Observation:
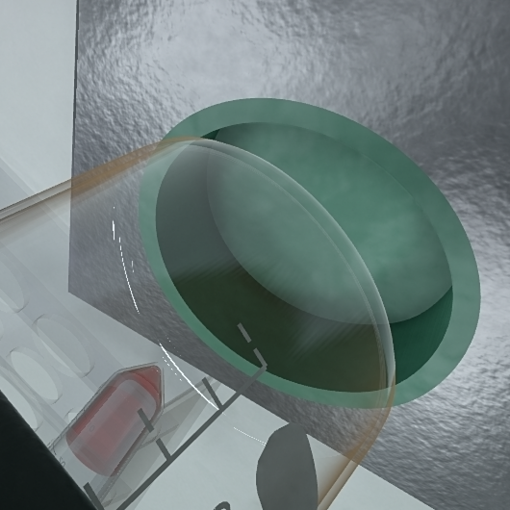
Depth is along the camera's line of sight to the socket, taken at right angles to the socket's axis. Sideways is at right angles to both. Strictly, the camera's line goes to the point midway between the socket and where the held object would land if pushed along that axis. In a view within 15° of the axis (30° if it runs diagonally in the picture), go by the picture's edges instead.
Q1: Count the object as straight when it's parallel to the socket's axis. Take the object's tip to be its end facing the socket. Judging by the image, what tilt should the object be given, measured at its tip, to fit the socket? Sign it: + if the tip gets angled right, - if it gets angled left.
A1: -12°
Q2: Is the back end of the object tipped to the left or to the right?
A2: left
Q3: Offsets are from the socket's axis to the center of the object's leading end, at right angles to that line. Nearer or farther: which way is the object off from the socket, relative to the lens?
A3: Nearer
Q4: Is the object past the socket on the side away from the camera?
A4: No
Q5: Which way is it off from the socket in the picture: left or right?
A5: Left
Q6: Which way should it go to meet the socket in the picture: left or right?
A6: Right
